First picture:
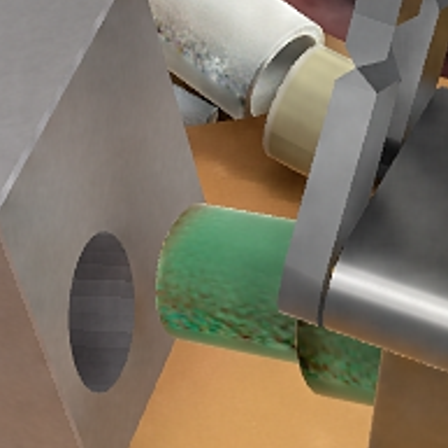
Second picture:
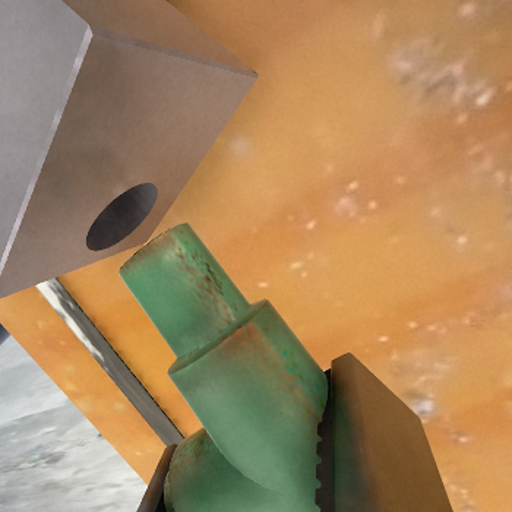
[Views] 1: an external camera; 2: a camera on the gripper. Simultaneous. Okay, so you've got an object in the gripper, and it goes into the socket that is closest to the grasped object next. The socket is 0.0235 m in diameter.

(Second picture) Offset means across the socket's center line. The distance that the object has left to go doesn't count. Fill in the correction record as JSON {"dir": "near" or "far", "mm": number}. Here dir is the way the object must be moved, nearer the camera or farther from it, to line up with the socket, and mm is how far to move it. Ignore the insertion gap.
{"dir": "far", "mm": 7}
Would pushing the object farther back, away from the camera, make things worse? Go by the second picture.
No
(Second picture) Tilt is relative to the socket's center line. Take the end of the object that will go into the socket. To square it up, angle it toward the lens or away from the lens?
Away from the lens
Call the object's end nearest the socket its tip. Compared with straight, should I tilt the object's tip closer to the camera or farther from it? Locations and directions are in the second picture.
Farther from the camera.
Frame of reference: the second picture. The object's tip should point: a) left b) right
a
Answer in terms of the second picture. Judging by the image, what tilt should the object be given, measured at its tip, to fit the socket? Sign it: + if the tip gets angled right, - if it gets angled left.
-6°
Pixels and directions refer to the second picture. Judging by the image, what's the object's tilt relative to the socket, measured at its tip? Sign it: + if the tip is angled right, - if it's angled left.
6°
